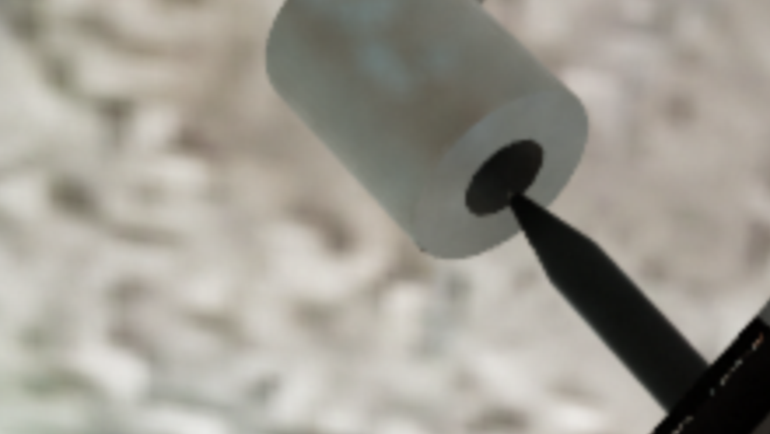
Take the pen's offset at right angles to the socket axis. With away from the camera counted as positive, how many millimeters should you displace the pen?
1.3 mm
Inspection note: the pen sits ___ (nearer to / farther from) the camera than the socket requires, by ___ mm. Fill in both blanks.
Nearer to, 1.3 mm
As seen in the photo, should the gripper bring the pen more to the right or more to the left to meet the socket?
It should bring it more to the right.
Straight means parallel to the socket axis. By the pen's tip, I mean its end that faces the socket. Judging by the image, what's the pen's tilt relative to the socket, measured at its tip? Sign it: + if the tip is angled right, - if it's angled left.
1.8°
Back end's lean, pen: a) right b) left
b
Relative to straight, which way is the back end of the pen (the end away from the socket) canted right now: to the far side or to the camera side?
Camera side
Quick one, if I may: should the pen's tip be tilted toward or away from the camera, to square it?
Toward
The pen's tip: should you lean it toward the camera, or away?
toward
